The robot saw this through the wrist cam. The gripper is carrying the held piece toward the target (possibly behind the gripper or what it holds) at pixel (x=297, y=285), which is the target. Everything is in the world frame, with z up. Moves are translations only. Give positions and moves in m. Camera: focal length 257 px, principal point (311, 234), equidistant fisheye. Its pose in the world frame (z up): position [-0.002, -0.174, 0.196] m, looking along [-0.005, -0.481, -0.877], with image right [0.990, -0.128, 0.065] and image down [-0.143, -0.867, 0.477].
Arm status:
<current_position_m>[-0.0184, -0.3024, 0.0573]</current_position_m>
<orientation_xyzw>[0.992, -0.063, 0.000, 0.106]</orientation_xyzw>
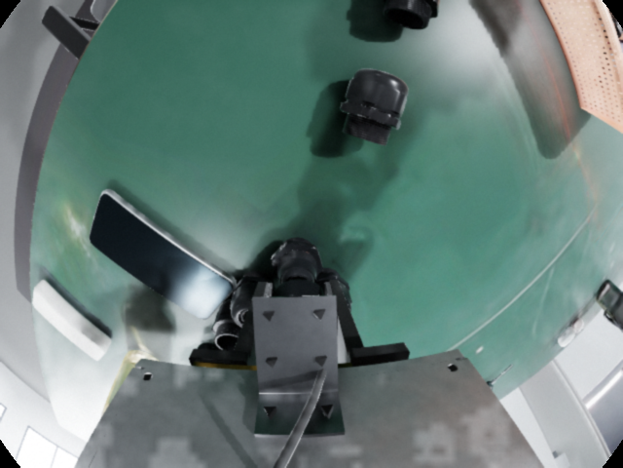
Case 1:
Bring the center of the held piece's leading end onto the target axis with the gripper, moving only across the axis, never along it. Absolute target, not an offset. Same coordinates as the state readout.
[-0.0177, -0.2971, 0.0573]
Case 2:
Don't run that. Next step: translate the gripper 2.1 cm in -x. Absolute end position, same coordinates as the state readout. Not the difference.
[-0.0394, -0.3024, 0.0573]
